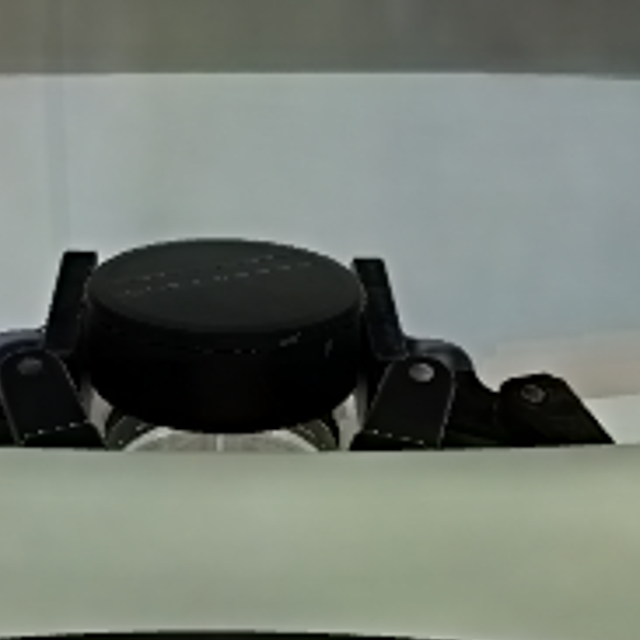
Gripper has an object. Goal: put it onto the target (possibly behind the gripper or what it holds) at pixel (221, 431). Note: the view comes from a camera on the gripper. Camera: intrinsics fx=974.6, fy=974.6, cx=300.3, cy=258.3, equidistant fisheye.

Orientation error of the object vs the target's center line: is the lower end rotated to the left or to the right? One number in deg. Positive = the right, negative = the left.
0
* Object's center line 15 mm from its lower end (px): [224, 300]
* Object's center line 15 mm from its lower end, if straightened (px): [224, 305]
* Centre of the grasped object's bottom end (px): [223, 369]
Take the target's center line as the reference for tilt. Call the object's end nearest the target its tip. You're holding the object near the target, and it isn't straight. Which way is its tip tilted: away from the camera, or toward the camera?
toward
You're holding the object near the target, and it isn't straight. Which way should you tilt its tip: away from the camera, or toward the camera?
away
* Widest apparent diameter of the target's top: 252 px
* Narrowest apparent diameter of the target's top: 155 px
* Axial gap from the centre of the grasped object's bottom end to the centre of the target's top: 5.2 mm
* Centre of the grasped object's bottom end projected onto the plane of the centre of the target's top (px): [222, 390]
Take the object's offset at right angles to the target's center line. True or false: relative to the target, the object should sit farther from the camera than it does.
False
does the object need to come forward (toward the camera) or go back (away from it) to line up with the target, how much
forward, 13.8 mm
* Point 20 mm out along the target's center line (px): [222, 344]
